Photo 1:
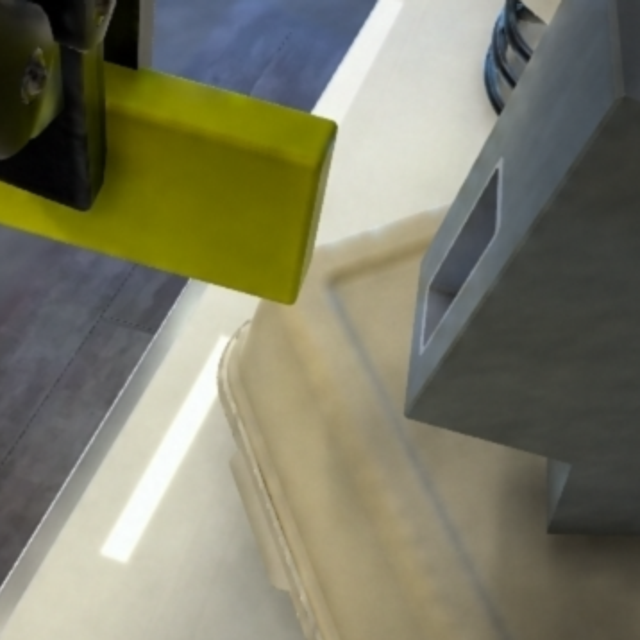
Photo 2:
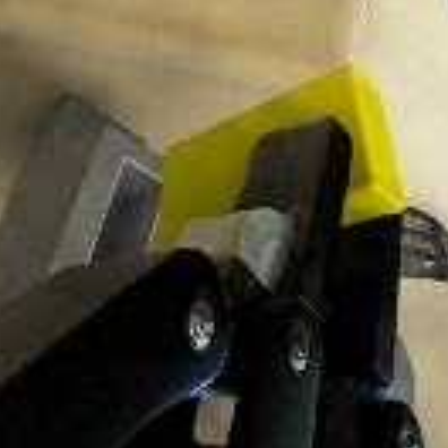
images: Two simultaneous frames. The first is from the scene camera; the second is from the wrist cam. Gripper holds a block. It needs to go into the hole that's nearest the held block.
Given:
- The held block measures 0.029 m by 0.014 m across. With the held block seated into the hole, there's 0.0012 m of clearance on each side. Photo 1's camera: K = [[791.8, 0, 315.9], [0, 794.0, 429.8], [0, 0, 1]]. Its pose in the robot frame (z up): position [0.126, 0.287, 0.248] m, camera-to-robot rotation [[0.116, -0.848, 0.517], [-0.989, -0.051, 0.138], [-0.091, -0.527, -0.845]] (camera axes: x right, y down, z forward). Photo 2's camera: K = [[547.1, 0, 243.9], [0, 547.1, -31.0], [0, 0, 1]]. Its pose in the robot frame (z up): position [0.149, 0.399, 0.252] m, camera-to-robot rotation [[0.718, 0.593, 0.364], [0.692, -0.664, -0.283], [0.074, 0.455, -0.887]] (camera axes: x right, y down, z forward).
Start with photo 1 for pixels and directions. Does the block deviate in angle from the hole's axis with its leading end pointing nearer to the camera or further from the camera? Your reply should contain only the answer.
Nearer
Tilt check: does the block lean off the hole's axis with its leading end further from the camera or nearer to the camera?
Nearer
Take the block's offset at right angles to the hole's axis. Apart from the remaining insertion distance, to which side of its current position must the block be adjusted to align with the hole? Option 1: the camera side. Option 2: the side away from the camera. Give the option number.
2
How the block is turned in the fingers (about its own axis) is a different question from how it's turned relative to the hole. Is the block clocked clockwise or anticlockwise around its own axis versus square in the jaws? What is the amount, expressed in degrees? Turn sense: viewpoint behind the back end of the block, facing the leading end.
17° anticlockwise
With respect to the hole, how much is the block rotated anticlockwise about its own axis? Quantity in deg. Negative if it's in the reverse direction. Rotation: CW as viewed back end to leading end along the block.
+8
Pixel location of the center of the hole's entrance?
[458, 263]
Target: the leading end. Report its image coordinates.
[316, 219]
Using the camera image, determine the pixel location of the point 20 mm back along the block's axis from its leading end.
[201, 187]
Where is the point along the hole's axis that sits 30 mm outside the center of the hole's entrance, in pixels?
[295, 212]
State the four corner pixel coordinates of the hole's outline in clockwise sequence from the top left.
[498, 163], [495, 233], [422, 350], [428, 286]
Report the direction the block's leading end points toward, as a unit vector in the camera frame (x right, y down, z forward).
[0.96, 0.27, -0.02]
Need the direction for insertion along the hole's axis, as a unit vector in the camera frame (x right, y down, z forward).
[0.96, 0.26, 0.13]
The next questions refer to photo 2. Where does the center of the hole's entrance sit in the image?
[129, 223]
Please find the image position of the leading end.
[177, 209]
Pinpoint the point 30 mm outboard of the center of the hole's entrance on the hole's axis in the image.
[197, 201]
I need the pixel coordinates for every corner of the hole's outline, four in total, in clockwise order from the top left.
[124, 160], [165, 184], [135, 293], [86, 270]
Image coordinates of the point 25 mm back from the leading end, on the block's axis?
[254, 179]
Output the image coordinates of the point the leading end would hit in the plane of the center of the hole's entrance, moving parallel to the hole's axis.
[118, 228]
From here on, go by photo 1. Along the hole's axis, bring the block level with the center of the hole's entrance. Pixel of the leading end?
[463, 265]
